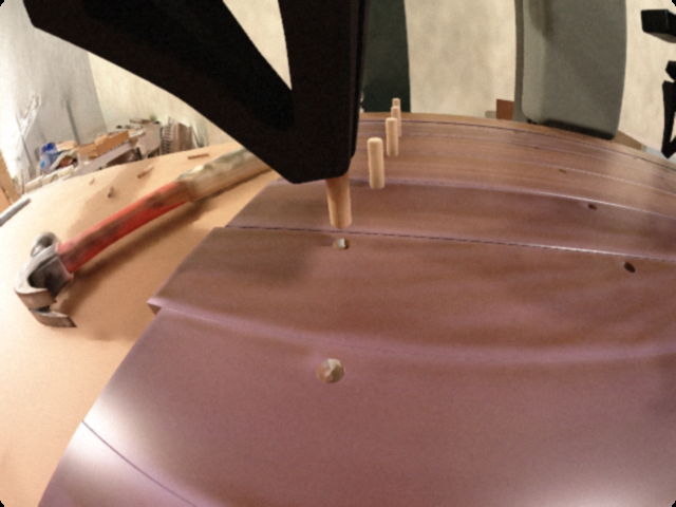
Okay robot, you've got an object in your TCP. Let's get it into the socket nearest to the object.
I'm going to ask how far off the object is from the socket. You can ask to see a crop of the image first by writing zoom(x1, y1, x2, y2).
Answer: zoom(280, 150, 400, 270)
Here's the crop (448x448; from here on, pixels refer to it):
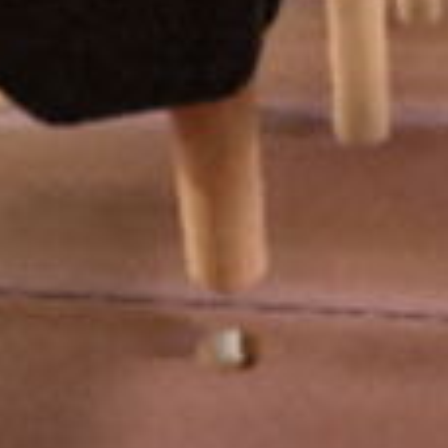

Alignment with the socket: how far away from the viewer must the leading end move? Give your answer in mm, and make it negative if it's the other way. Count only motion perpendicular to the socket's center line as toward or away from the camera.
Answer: 0

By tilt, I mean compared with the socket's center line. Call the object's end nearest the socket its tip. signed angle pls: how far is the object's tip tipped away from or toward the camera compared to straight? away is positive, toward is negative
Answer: +11°

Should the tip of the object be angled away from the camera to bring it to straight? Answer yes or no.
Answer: no
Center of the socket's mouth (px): (230, 351)
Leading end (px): (228, 271)
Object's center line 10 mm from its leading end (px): (218, 161)
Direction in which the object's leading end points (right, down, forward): [0.08, 0.66, 0.75]
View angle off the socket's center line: 55°
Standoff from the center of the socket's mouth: 7 mm
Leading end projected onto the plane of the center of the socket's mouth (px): (237, 353)
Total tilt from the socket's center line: 11°
